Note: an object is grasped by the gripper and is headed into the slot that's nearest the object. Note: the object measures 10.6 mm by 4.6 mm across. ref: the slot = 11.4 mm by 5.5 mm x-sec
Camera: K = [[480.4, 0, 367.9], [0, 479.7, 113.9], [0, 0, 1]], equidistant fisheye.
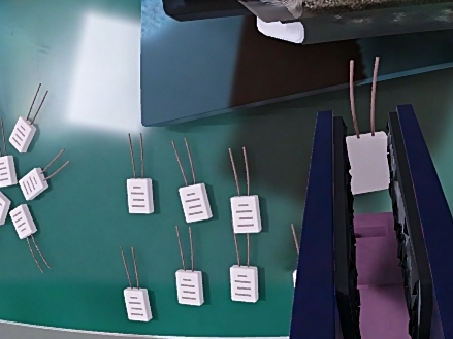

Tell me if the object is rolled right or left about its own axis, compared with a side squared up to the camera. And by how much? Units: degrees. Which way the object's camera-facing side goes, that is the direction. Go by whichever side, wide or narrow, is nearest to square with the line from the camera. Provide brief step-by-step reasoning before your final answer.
Across its leading end, its midline runs from (349, 191) to (389, 184)
Square to the camera, that would run from (349, 189) to (390, 186)
So it's rolled about 10° right
Final answer: right, 10°
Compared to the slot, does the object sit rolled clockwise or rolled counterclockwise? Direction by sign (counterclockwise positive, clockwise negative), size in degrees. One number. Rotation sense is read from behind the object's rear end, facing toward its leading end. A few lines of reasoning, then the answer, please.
Across its leading end, its midline runs from (349, 191) to (389, 184)
Matched to the slot, that would run from (349, 189) to (390, 186)
So it's rolled about 13° counterclockwise
Final answer: +13
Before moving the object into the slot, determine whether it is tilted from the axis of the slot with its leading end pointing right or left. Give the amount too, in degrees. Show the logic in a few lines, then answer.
Leading end at (369, 188)
30 mm back along its center line: (360, 76)
If it were straight, that would be at (359, 76)
The difference has a component of 1.2 px right
At about 4.23 px/mm, that's 1.2 / 4.23 = 0.3 mm
Its rear end leans asin(0.3 / 30) = 1° that way, so its leading end points left
Final answer: left, 1°
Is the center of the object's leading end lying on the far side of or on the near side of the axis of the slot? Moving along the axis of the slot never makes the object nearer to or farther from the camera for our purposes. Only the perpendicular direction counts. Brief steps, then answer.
Leading end at (369, 188), slot at (367, 232)
Gap along the axis ≈ 16.6 mm
Pushed straight in, it lands at (374, 240)
Its miss has a component of 9.2 px to the near side
Scale that way ≈ 1.97 px/mm
Offset = 9.2 / 1.97 = 4.7 mm
Final answer: near side
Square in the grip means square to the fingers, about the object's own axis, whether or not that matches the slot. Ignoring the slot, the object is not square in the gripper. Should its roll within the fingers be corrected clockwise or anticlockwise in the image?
Clockwise
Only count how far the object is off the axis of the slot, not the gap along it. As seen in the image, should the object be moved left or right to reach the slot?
Left
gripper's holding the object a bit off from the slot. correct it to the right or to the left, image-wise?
to the left
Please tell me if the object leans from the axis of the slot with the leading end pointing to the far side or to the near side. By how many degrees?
far side, 1°
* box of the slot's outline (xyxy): [347, 225, 387, 238]
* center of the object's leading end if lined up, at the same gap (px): (362, 180)
